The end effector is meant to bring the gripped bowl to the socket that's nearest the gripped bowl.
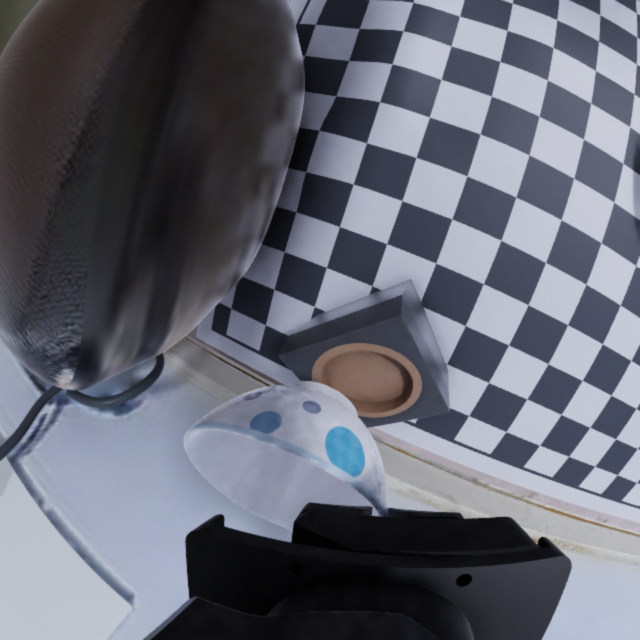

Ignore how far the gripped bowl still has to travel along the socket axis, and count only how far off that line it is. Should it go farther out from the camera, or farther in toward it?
Farther out from the camera, 3.8 mm.
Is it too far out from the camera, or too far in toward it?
Too far in toward the camera, 3.8 mm.
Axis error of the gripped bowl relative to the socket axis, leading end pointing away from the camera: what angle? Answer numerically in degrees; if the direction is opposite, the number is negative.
2.1
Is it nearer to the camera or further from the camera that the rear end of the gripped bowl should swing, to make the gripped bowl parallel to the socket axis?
further
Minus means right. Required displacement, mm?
-26.8 mm
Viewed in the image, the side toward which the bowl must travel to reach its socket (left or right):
Right
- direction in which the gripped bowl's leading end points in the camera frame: [0.34, -0.55, 0.76]
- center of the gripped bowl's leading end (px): (319, 409)
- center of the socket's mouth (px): (365, 384)
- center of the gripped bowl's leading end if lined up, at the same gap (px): (359, 422)
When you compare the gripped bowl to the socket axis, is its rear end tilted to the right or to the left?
left
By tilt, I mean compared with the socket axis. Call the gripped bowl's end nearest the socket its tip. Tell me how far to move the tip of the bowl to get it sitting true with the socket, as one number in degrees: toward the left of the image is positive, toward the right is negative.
6.6°
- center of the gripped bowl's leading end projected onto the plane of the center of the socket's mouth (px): (329, 373)
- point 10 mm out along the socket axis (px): (364, 395)
